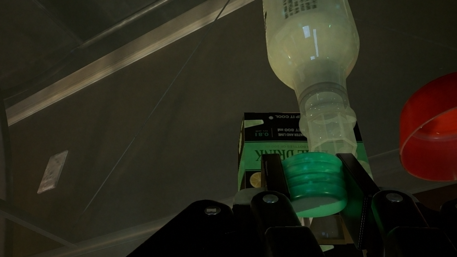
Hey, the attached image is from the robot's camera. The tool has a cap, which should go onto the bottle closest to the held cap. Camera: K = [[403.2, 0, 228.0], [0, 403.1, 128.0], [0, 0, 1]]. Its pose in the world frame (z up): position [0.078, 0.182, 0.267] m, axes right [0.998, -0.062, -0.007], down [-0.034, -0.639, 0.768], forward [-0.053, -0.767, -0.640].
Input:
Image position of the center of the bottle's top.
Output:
(333, 151)
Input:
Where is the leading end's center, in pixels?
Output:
(309, 165)
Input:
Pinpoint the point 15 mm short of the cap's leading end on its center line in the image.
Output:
(313, 201)
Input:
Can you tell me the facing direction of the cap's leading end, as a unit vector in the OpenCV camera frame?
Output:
[0.01, -0.85, 0.52]
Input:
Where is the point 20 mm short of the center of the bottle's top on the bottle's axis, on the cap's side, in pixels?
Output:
(341, 192)
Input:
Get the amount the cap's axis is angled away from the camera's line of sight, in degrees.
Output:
64°
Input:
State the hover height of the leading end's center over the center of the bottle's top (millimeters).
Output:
10.7 mm
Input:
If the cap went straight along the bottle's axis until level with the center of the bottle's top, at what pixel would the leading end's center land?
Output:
(306, 144)
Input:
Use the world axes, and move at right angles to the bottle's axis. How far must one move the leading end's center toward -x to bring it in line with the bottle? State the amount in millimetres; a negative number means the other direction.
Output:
-11.8
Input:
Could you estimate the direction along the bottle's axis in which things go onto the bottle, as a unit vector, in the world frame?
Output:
[0.00, 0.00, -1.00]
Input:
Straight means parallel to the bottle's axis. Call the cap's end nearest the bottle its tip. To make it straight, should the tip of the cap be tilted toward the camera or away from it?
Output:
The tip should be tilted 8° away from the camera.
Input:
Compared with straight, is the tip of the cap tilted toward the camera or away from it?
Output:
The tip is tilted 8° toward the camera.
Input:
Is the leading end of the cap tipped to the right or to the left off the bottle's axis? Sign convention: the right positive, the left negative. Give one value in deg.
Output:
2
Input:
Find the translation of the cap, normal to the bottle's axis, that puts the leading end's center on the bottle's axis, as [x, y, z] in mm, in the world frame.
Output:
[11.8, -5.7, 0.0]
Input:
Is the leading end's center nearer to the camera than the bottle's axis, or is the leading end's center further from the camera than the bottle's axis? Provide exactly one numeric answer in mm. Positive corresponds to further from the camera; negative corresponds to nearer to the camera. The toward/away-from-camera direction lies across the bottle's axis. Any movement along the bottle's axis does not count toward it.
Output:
-8.1
